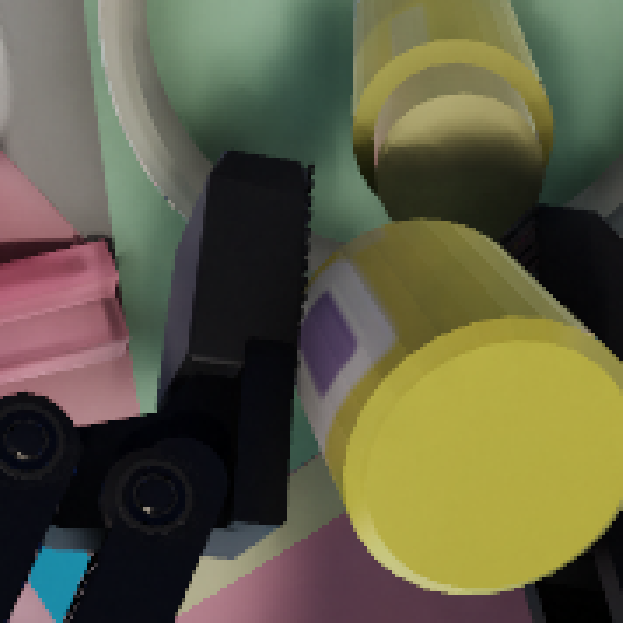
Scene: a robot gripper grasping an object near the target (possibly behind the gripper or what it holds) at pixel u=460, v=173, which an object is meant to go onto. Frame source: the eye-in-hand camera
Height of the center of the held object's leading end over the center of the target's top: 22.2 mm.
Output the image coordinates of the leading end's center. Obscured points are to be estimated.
(414, 340)

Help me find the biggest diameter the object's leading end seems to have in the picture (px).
255

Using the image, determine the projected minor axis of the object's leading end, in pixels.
226

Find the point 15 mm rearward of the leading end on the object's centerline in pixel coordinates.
(465, 414)

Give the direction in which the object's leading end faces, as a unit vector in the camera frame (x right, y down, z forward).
[-0.20, -0.10, 0.97]

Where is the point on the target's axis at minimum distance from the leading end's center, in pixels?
(479, 281)

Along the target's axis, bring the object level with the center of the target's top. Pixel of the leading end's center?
(406, 225)

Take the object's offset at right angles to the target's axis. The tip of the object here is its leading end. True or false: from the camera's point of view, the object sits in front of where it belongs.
False

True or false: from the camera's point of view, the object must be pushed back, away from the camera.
False

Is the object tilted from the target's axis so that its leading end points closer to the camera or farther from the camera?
Farther

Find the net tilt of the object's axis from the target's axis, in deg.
14.8
